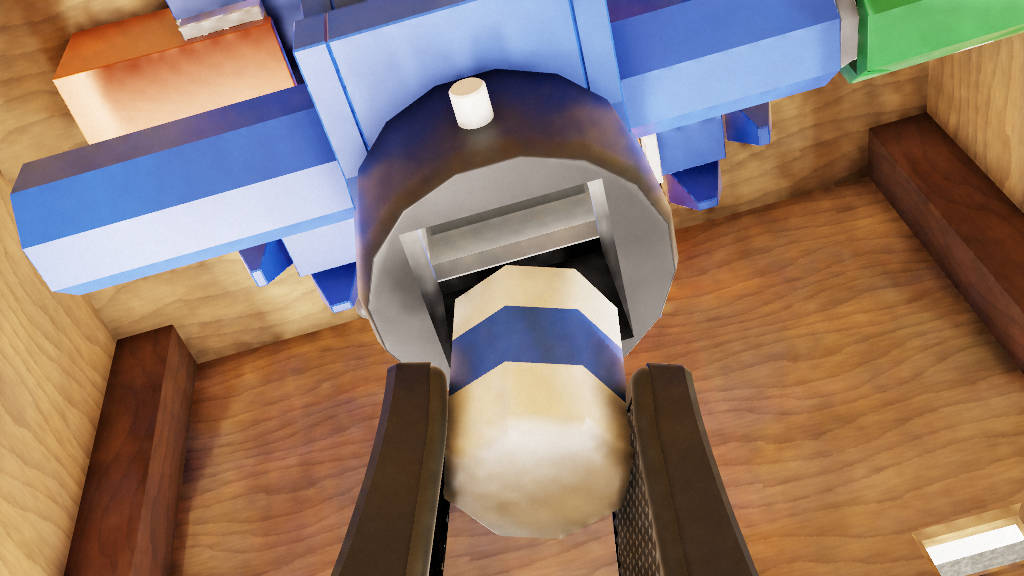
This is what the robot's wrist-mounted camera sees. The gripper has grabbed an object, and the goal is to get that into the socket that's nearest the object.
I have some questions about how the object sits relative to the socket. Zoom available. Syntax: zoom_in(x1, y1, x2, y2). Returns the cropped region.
zoom_in(270, 126, 720, 576)
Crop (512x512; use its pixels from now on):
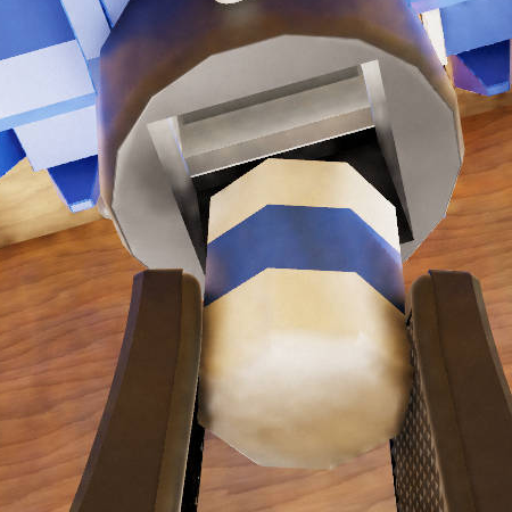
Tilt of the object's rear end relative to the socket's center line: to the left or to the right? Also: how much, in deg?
Left, 9 deg
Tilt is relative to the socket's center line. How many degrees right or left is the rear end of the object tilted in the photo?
9° left.
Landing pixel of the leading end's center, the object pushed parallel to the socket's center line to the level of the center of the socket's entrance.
(293, 195)
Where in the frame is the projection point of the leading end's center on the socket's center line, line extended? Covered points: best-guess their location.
(295, 209)
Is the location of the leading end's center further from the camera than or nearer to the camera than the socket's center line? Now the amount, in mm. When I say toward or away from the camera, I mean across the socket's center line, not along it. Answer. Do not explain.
Further, 1.8 mm
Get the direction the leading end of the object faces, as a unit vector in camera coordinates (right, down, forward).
[0.00, -0.64, 0.76]
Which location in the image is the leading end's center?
(299, 219)
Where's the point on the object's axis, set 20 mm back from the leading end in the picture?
(302, 342)
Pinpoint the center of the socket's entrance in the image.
(289, 185)
